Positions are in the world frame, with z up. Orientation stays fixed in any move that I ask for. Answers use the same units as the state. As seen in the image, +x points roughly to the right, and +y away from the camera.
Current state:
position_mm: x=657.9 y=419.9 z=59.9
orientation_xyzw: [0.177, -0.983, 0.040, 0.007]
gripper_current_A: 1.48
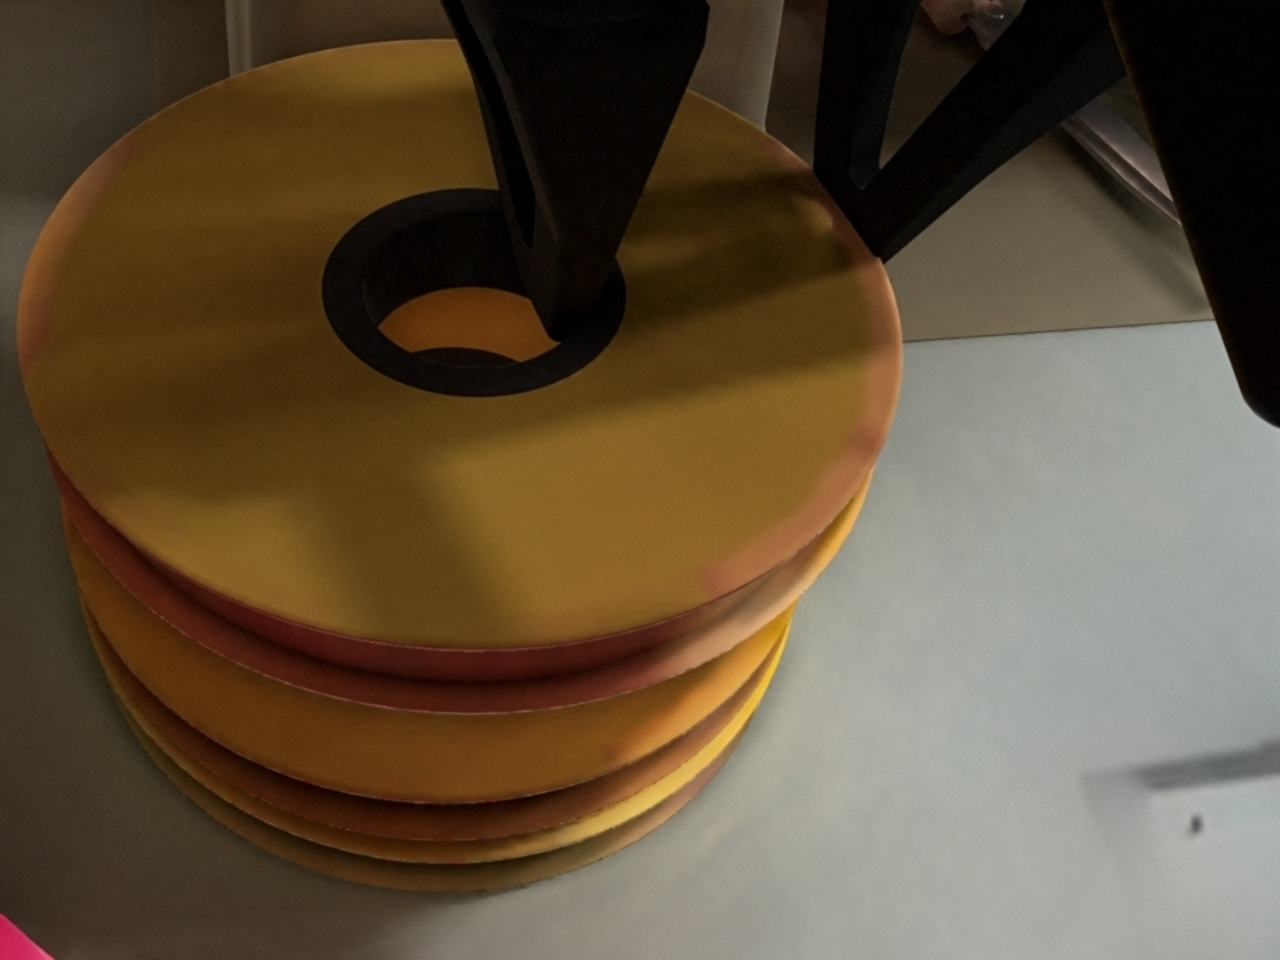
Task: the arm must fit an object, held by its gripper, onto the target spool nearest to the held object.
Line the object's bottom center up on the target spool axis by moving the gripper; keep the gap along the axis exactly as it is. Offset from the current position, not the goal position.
x=-2.1 y=0.5 z=0.0
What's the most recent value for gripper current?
1.48 A
